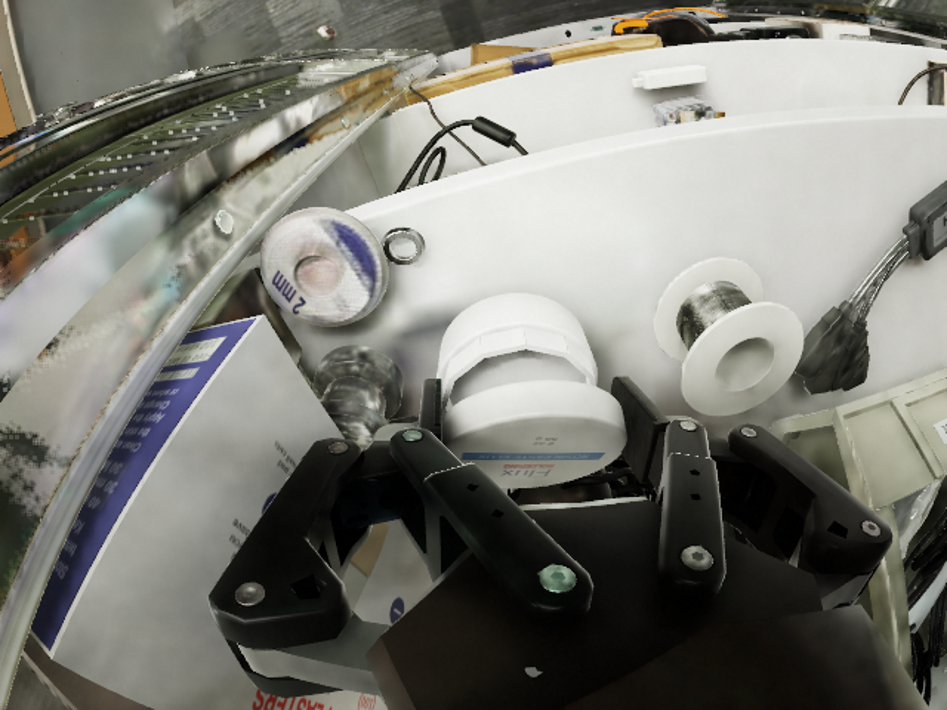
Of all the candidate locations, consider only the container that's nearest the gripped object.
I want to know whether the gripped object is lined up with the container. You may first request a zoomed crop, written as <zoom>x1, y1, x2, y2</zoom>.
<zoom>320, 270, 630, 580</zoom>
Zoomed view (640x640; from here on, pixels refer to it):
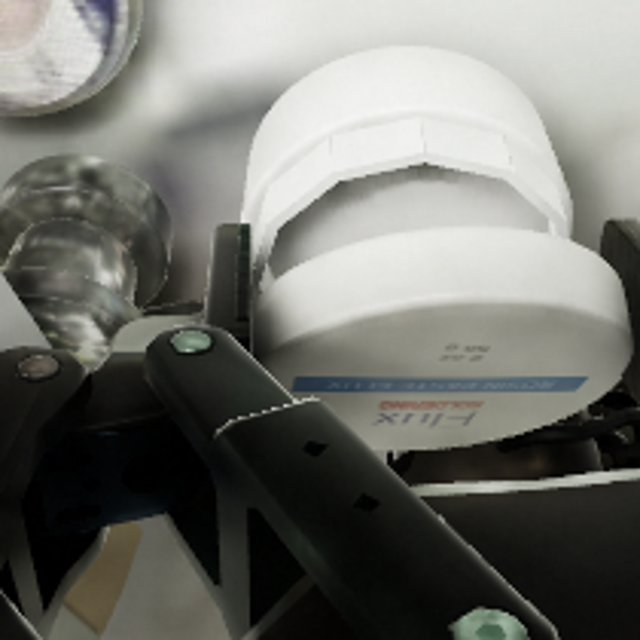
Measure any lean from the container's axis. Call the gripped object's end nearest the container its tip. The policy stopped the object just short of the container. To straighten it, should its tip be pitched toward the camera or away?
Its tip should be pitched away from the camera.
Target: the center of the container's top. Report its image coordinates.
(413, 284)
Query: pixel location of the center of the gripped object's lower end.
(434, 321)
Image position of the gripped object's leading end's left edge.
(248, 340)
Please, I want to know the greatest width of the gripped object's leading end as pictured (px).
380 px
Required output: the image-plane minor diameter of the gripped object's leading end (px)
165 px
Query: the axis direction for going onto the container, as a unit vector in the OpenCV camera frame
[-0.01, -0.63, 0.78]
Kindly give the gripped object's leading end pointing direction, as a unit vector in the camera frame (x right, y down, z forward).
[-0.04, -0.82, 0.57]
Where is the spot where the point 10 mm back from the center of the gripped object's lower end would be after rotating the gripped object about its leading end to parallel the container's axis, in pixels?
(440, 367)
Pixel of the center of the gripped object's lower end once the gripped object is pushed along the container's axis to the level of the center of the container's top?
(429, 283)
